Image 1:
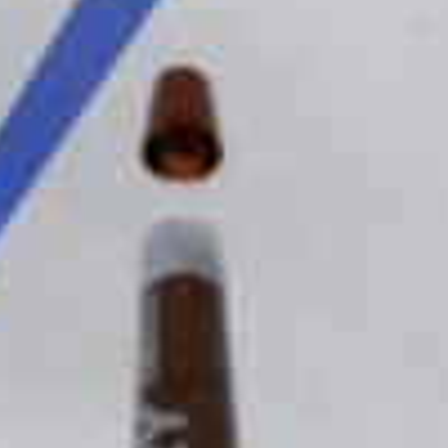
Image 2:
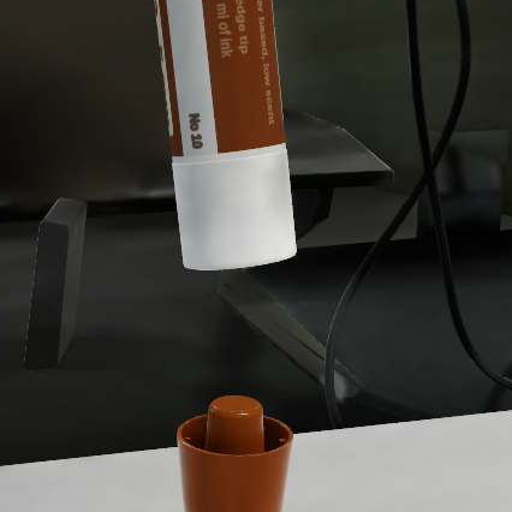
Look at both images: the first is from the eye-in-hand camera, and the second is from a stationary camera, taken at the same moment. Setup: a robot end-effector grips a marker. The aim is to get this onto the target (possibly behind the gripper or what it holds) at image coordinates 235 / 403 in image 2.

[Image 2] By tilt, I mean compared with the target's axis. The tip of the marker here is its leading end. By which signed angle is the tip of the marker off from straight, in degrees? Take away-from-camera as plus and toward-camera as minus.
-8°

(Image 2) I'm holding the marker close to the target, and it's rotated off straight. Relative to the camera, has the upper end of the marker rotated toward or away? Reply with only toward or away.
away

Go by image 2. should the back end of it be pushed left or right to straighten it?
right

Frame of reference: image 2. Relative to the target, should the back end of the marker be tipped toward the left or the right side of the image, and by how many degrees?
Toward the right side, 7 degrees

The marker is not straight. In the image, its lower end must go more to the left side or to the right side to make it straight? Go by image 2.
left
